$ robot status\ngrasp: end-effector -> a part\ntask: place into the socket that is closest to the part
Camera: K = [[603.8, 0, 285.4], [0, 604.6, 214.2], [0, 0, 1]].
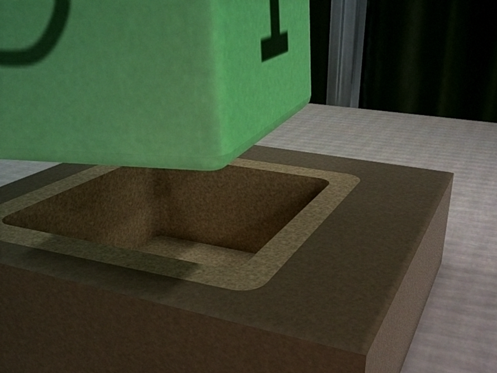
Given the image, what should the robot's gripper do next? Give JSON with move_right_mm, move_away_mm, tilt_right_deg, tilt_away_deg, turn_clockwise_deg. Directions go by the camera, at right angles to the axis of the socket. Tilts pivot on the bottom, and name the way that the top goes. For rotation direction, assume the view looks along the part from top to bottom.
{"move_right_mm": 7.2, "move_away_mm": 15.1, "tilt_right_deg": 3, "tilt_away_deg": -1, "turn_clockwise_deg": 4}

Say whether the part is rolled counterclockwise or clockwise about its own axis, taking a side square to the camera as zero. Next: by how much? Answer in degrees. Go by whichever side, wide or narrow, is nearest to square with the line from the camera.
Clockwise, 30.7°

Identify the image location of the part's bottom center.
(154, 129)

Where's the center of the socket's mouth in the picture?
(182, 198)

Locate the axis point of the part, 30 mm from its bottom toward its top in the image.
(140, 15)

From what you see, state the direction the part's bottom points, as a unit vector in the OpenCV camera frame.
[0.03, 0.93, 0.37]

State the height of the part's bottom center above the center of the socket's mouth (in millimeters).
26.4 mm

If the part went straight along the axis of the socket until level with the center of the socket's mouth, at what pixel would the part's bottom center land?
(158, 217)

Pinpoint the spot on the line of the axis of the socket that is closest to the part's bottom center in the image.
(178, 116)

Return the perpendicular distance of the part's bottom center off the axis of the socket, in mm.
16.7 mm
